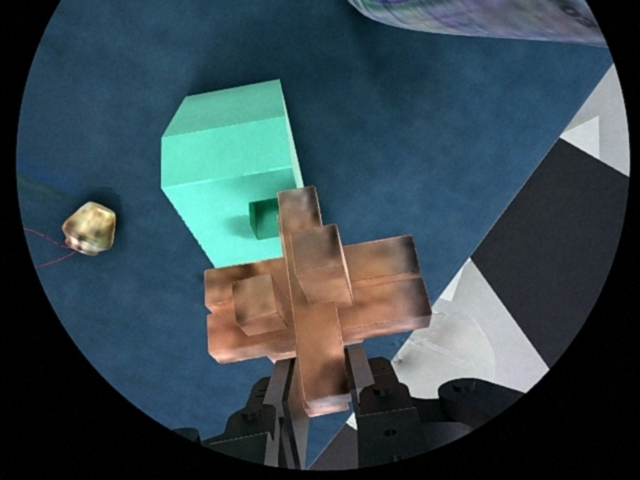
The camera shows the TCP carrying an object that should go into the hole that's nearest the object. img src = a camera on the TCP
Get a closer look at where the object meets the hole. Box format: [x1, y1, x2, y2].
[160, 120, 520, 480]
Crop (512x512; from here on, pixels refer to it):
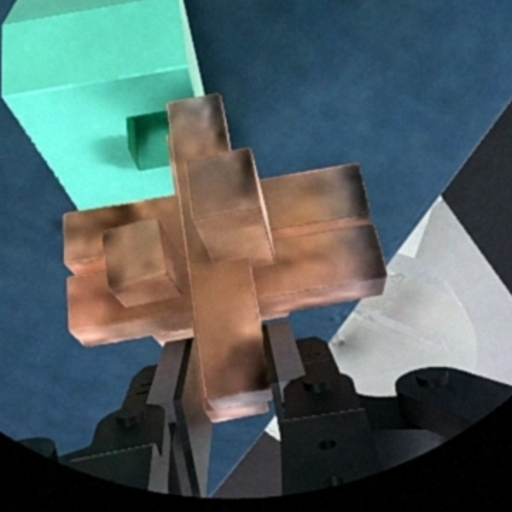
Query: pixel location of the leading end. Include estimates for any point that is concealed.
(195, 126)
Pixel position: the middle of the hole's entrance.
(157, 141)
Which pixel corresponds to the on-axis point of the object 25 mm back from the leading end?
(207, 210)
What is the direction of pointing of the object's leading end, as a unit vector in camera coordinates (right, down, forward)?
[-0.14, -0.87, 0.48]
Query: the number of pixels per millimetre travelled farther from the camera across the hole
1.9
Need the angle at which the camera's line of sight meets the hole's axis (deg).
59
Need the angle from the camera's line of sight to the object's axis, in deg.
58
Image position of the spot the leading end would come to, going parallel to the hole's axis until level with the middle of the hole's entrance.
(195, 125)
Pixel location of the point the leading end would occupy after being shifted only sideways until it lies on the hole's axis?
(157, 142)
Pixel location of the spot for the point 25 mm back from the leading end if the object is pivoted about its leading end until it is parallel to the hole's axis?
(206, 211)
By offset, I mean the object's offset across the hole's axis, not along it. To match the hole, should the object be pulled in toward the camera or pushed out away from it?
Pushed out
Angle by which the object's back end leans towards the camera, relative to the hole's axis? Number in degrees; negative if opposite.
1
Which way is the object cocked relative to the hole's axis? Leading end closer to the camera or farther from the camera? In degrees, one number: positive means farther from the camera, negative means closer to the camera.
1
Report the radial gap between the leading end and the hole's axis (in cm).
1.2
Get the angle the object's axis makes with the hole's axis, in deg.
1
